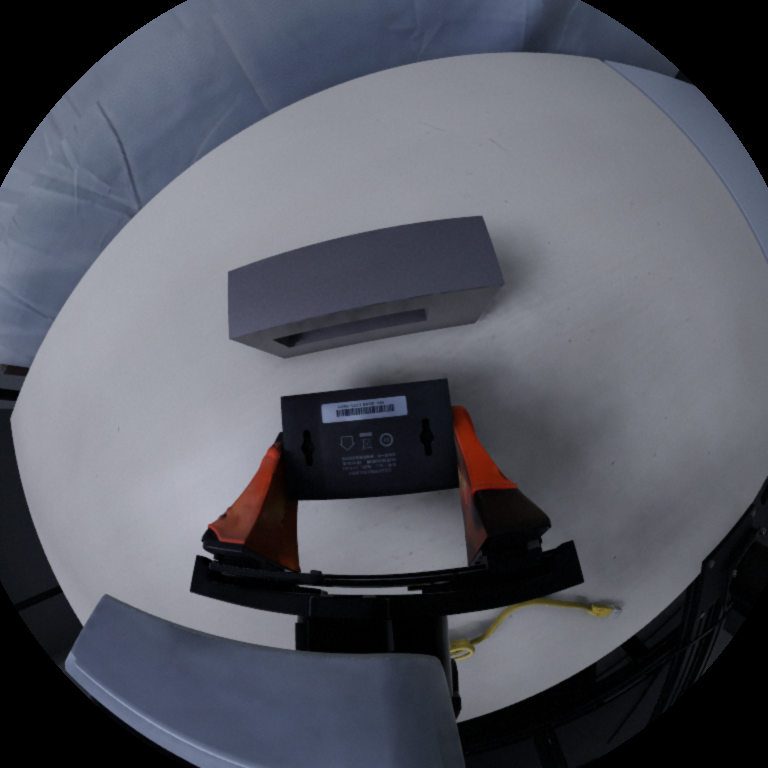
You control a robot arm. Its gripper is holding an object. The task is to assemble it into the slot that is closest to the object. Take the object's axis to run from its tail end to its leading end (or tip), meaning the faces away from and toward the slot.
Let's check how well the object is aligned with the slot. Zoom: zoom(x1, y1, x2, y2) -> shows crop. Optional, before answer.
zoom(180, 220, 450, 490)
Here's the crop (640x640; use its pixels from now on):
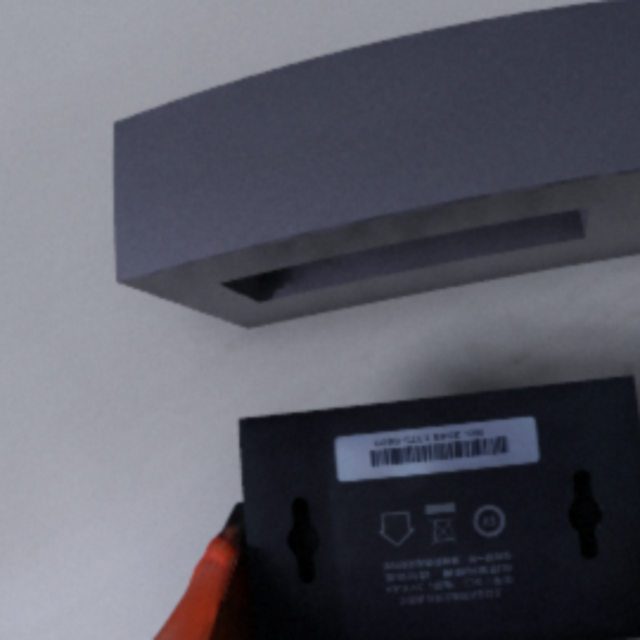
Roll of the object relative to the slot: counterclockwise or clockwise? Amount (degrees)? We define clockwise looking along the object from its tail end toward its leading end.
Clockwise, 3°
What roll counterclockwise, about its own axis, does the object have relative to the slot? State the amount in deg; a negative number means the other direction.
-3
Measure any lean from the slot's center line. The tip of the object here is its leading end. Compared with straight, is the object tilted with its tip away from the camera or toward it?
It's tilted with its tip away from the camera.
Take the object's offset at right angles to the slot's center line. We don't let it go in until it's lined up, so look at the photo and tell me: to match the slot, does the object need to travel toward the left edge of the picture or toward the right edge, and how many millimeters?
Toward the left edge, 1.6 mm
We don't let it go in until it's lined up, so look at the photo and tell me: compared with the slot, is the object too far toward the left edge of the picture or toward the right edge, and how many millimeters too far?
Toward the right edge, 1.6 mm
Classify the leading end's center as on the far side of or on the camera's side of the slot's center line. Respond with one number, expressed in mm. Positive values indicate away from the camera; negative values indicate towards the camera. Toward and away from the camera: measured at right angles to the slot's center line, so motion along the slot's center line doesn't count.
-2.7
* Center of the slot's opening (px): (406, 257)
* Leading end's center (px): (436, 405)
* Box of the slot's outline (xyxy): [218, 207, 589, 302]
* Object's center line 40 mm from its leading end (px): (454, 591)
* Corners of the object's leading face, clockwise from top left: (238, 418), (633, 375), (619, 393), (275, 430)
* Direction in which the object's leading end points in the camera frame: [-0.10, -0.98, 0.17]
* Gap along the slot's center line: 34.4 mm
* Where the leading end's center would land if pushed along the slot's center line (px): (412, 252)
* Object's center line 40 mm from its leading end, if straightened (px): (467, 587)
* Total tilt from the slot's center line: 6°
